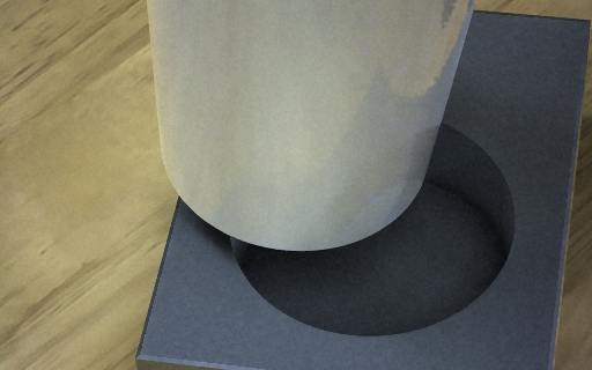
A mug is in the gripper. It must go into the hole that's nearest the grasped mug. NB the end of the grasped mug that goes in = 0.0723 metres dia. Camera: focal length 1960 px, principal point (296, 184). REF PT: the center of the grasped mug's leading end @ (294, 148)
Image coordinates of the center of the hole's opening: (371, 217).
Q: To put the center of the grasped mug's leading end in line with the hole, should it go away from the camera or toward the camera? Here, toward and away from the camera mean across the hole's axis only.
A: Toward
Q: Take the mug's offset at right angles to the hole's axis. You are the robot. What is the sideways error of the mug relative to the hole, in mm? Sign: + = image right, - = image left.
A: -18.5 mm
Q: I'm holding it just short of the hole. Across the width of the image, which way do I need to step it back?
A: To the right.
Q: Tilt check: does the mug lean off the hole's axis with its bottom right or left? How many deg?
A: Left, 7 deg
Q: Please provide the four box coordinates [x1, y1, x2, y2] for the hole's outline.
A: [229, 109, 514, 335]
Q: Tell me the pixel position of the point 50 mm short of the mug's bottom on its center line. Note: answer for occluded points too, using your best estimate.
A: (307, 13)
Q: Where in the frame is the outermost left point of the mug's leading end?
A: (161, 147)
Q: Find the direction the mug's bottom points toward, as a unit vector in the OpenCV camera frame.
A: [-0.06, 0.62, 0.78]
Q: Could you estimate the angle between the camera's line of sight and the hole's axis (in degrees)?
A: 38 deg
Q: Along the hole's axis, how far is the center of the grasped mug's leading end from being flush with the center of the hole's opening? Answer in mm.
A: 10.9 mm
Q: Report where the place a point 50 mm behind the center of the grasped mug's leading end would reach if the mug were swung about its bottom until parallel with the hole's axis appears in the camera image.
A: (282, 13)
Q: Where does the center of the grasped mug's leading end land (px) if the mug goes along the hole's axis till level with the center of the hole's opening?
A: (296, 174)
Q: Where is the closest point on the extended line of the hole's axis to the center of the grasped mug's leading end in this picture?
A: (370, 190)
